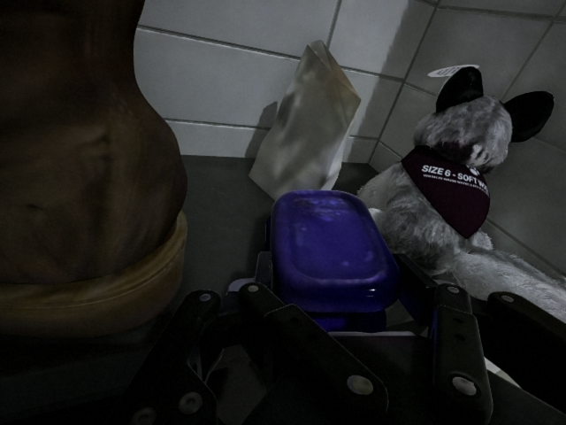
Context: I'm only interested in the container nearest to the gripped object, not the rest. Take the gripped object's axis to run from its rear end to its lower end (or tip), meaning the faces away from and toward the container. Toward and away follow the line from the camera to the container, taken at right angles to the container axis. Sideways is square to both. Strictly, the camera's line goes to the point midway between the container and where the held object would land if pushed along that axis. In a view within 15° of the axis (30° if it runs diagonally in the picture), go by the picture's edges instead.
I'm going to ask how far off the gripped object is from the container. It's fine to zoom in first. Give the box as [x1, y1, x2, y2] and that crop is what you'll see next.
[170, 135, 460, 425]
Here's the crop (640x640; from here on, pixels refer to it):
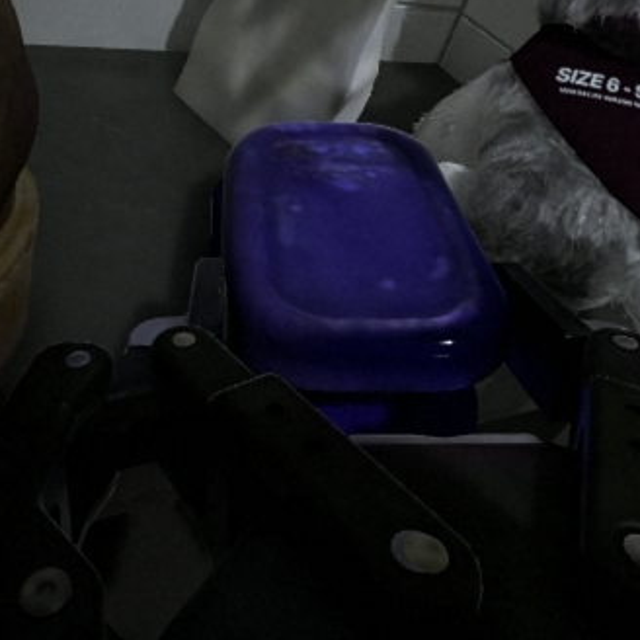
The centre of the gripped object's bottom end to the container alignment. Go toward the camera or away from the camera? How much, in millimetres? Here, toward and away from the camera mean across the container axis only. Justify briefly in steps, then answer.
Lower end at [343, 234], container at [329, 280]
Gap along the axis ≈ 14.8 mm
Pushed straight on, it lands at [329, 269]
Its miss has a component of 10.2 px away from the camera
Scale that way ≈ 2.2 px/mm
Offset = 10.2 / 2.2 = 4.6 mm
Answer: Toward, 4.6 mm
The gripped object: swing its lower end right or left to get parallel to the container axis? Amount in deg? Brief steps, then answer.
Lower end at [343, 234]
10 mm back along its center line: [347, 206]
If it were straight, that would be at [354, 208]
The difference has a component of 7.2 px left
At about 3.56 px/mm, that's 7.2 / 3.56 = 2.0 mm
Its rear end leans asin(2.0 / 10) = 12° that way, so its lower end points right
Answer: Left, 12°
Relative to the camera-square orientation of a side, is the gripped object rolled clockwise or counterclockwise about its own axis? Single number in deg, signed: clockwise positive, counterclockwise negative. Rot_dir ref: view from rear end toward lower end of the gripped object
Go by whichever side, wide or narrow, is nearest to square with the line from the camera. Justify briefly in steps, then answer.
Across its lower end, its midline runs from [220, 233] to [465, 235]
Square to the camera, that would run from [224, 216] to [471, 253]
So it's rolled about 13° counterclockwise
Answer: -13
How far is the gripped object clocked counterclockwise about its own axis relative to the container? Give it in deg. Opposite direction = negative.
-1
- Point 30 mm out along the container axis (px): [360, 205]
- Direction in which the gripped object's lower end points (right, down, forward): [-0.02, 0.84, 0.54]
